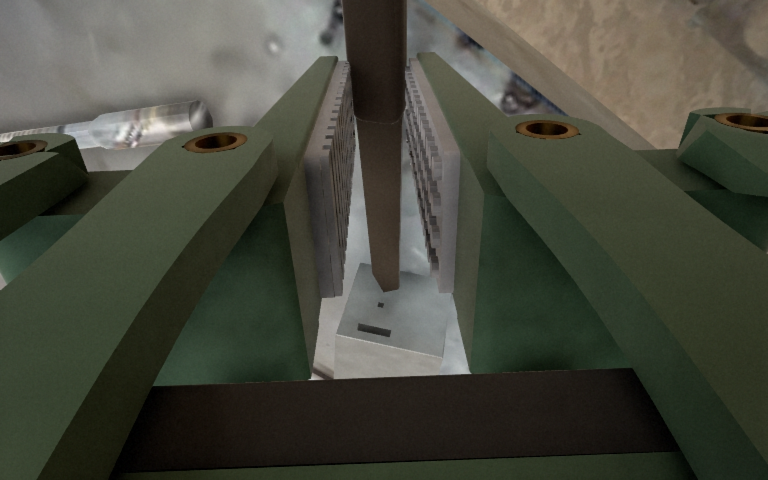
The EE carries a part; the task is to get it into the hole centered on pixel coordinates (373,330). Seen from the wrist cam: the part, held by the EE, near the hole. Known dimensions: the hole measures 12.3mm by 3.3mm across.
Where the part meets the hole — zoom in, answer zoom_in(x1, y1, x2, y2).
zoom_in(290, 210, 450, 370)
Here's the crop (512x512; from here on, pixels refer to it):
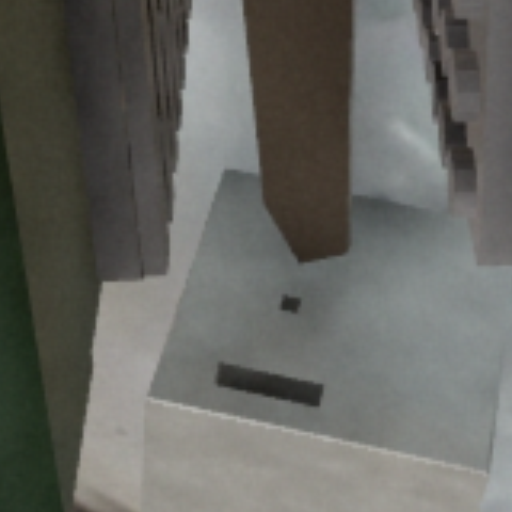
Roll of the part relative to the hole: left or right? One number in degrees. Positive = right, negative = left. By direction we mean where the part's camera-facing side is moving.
-6
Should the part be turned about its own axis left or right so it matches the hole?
Right
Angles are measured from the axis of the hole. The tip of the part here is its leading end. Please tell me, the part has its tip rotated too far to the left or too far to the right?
Too far to the right.
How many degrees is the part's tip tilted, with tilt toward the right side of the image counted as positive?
6°
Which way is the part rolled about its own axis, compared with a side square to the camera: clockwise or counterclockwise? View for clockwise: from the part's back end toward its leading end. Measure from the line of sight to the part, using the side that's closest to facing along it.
Clockwise
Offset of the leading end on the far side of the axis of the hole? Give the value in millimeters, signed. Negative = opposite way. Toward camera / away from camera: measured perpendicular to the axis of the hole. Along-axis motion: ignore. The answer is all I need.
17.1
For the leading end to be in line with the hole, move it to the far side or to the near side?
Near side
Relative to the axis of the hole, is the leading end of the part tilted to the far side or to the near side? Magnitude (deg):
Far side, 5°
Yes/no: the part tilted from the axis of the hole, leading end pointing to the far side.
Yes
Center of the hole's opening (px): (268, 384)
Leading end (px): (307, 260)
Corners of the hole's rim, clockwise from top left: (219, 362), (324, 384), (319, 407), (212, 384)
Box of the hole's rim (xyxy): [212, 362, 324, 407]
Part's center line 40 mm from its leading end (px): (297, 18)
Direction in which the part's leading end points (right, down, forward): [0.03, 0.69, 0.72]
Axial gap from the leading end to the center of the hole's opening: 2.7 mm
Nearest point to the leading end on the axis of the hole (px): (270, 369)
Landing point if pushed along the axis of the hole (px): (305, 275)
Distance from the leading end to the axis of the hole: 17.3 mm
